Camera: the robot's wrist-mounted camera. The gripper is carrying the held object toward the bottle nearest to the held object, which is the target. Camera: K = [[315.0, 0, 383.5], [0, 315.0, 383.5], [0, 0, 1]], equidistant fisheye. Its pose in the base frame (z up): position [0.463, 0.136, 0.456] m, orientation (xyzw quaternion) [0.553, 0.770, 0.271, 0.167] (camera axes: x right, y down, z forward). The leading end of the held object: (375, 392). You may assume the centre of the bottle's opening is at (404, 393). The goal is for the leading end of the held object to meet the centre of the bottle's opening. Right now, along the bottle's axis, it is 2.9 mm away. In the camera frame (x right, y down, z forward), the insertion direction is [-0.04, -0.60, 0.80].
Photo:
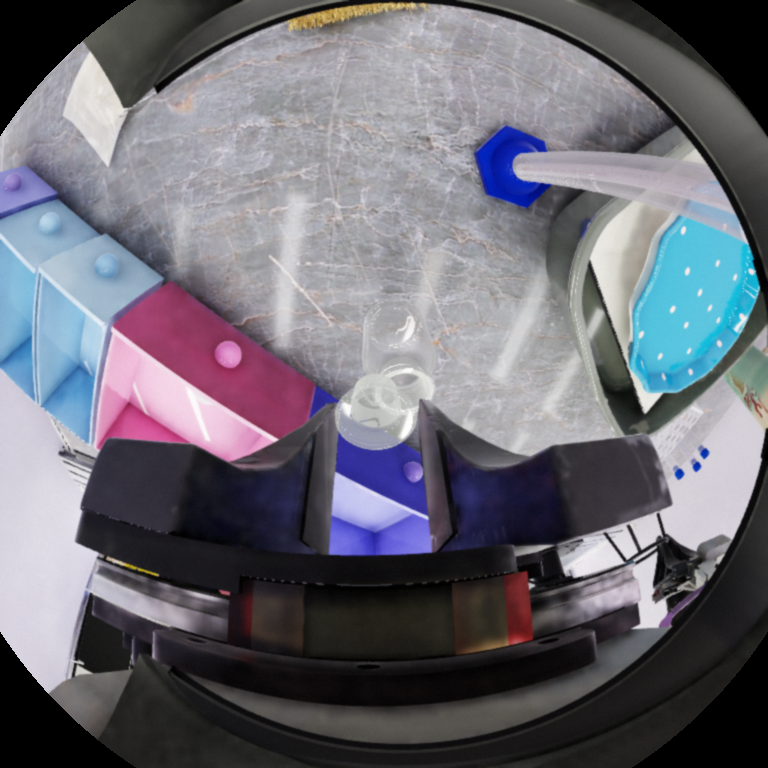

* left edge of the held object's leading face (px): (353, 393)
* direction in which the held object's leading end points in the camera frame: [-0.03, -0.54, 0.84]
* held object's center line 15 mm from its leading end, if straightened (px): (376, 411)
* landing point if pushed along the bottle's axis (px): (375, 388)
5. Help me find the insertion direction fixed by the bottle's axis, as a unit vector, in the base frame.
[0.00, 0.00, -1.00]
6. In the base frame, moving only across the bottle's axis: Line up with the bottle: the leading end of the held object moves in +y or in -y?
+y
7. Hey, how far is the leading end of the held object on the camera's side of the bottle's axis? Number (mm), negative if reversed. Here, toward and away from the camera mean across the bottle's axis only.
4.8
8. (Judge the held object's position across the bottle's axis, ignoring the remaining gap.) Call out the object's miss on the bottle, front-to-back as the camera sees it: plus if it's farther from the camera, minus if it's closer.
-4.8 mm
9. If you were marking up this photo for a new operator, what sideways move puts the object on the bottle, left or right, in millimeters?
Right, 15.1 mm
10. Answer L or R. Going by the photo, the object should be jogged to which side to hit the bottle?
R
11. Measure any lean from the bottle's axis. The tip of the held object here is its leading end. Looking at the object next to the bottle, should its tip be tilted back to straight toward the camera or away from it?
Its tip should be tilted back toward the camera.
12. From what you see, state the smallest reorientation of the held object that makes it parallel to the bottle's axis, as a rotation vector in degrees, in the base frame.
[-2, 4, 0]
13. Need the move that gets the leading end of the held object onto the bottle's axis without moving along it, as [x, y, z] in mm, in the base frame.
[-1.8, 15.7, 0.0]
